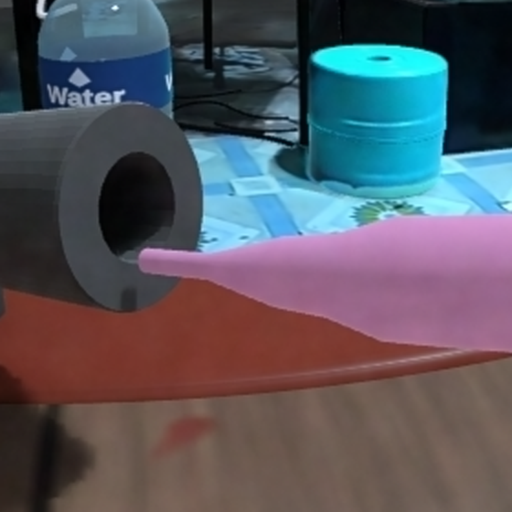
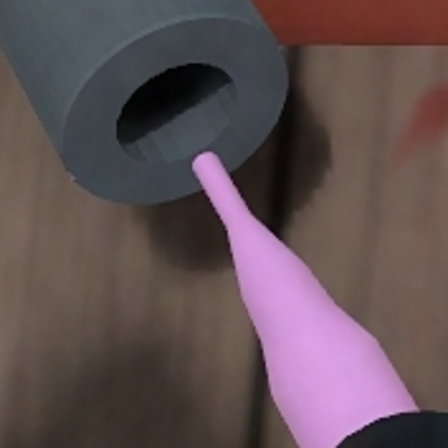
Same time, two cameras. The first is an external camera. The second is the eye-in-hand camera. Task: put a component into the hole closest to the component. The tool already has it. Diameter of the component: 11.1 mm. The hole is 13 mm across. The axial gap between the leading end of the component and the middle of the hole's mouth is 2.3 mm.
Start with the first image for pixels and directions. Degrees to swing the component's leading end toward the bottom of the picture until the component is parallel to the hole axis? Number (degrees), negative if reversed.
-1

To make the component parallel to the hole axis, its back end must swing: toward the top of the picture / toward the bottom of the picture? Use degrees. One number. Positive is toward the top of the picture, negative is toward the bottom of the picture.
-1

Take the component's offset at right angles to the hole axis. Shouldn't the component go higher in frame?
Yes

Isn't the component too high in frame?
No
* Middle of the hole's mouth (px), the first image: (138, 207)
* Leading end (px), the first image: (146, 260)
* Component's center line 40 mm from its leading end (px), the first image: (502, 282)
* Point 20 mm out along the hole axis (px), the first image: (286, 213)
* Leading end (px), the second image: (205, 162)
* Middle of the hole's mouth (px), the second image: (177, 114)
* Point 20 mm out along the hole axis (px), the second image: (257, 249)
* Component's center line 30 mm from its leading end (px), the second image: (325, 371)
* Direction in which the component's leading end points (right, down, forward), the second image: [-0.41, -0.66, 0.63]
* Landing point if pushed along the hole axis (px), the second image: (196, 148)
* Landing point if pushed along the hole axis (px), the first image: (132, 258)

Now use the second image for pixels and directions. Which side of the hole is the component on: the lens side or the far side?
the far side
